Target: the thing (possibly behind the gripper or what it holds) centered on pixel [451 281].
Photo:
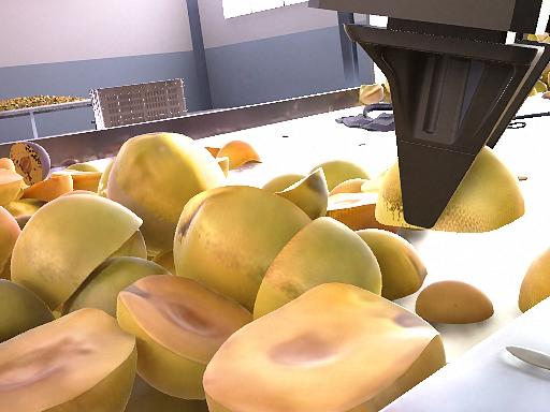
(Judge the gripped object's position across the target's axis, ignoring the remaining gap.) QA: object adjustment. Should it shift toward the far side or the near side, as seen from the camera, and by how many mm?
Far side, 8.3 mm
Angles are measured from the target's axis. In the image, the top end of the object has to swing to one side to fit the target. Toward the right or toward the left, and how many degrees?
Toward the left, 5°
